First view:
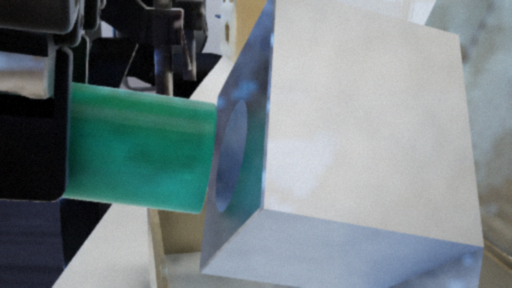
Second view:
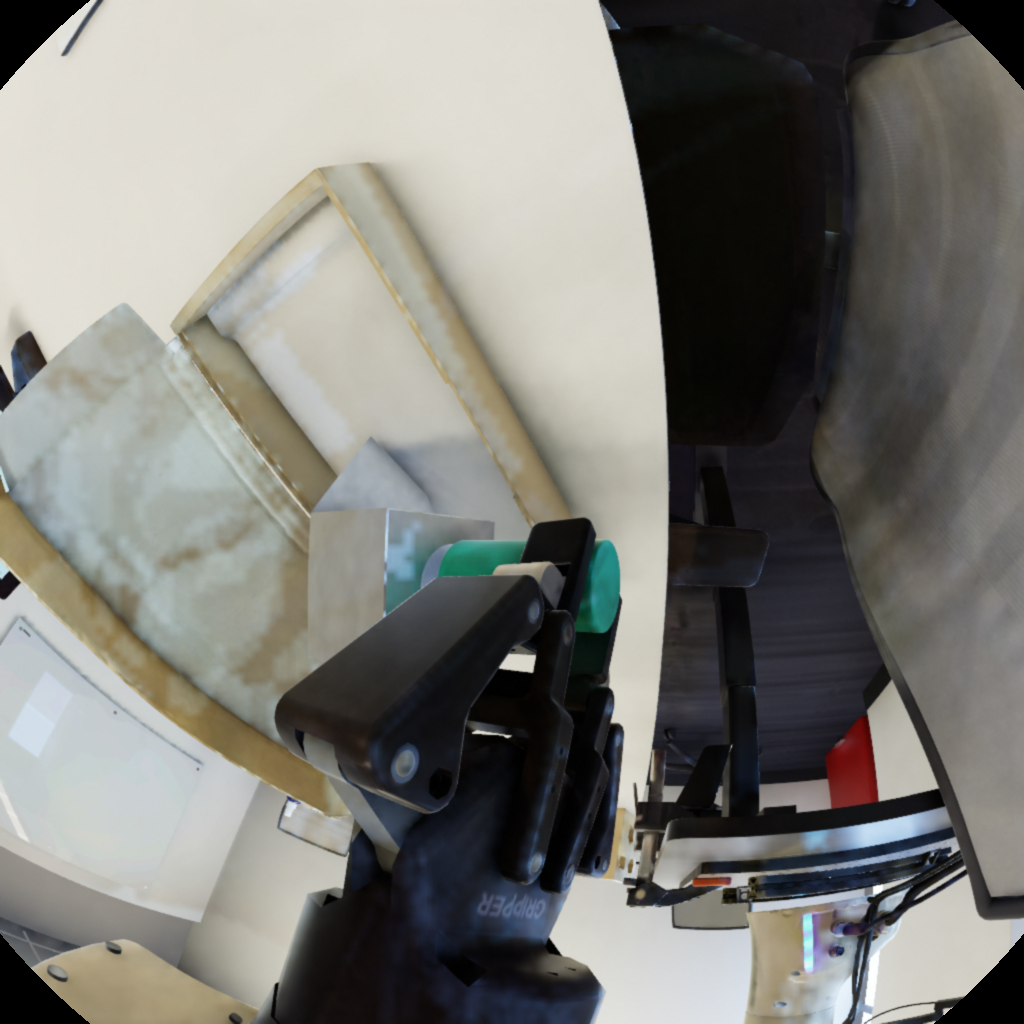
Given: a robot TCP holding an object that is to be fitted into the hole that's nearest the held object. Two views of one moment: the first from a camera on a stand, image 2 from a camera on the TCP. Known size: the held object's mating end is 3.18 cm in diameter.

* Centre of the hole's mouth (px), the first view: [230, 155]
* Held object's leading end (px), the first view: [207, 158]
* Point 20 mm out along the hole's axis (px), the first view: [162, 142]
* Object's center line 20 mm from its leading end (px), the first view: [137, 148]
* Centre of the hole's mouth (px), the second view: [450, 584]
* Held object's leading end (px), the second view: [462, 579]
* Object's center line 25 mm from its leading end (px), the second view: [517, 583]
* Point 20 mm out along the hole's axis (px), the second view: [488, 588]
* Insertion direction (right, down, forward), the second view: [-0.81, 0.03, 0.59]
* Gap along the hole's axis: 6.5 mm
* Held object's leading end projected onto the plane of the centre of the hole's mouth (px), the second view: [450, 578]
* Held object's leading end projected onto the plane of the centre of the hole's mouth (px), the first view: [229, 162]

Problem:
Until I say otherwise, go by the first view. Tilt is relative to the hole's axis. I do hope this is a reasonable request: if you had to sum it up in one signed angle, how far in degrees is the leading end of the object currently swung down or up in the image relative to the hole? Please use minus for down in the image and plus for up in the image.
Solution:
+3°

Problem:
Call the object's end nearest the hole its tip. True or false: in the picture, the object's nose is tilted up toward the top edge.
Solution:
True

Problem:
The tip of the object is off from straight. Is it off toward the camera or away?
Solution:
toward

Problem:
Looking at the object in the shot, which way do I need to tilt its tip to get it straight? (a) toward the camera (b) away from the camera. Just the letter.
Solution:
b

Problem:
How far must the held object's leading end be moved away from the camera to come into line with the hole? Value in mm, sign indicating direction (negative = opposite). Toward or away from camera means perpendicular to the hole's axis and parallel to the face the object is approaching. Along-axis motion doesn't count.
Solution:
1.0
